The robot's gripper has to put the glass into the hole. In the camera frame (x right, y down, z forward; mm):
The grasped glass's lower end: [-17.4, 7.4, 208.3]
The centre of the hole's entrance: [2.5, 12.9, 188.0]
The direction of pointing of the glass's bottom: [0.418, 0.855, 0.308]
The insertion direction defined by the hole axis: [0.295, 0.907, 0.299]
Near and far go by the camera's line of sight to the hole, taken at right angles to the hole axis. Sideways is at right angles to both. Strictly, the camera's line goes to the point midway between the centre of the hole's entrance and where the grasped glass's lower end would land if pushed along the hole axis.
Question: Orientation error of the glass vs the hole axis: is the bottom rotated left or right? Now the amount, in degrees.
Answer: 8 deg right
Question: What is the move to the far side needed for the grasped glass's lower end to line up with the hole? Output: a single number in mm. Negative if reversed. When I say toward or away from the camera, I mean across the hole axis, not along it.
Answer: -24
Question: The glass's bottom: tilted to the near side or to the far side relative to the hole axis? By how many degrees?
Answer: 0 deg
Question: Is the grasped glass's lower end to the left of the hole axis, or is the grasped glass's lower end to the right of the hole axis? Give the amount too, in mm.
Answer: 16 mm left
